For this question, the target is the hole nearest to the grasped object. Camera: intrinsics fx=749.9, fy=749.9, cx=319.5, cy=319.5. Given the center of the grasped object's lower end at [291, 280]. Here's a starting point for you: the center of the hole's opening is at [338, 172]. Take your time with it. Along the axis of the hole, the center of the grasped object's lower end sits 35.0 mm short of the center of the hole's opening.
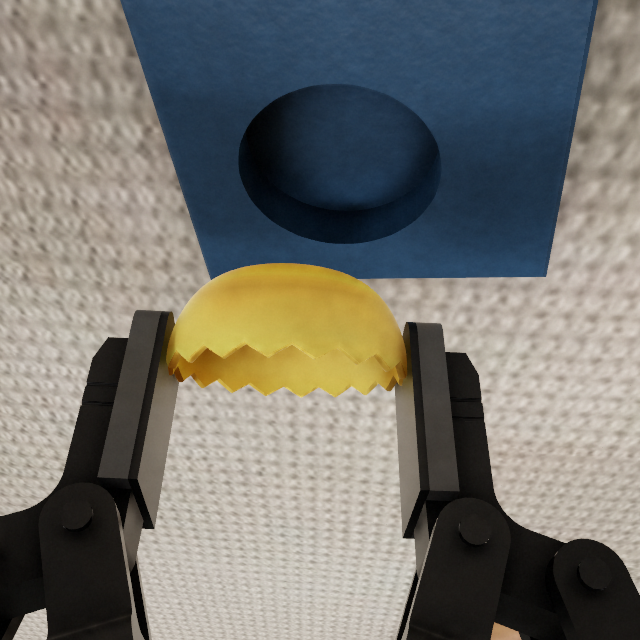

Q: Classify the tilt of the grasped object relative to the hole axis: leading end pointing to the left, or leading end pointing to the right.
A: Left
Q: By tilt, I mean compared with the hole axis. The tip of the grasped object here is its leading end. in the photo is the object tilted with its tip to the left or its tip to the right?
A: left
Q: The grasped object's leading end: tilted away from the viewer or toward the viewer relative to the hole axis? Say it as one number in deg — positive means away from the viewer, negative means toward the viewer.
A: -24.4
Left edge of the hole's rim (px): [238, 159]
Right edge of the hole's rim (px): [439, 184]
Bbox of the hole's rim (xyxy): [238, 84, 441, 243]
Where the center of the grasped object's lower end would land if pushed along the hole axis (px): [306, 170]
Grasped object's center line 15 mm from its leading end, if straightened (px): [283, 337]
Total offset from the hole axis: 7.6 mm
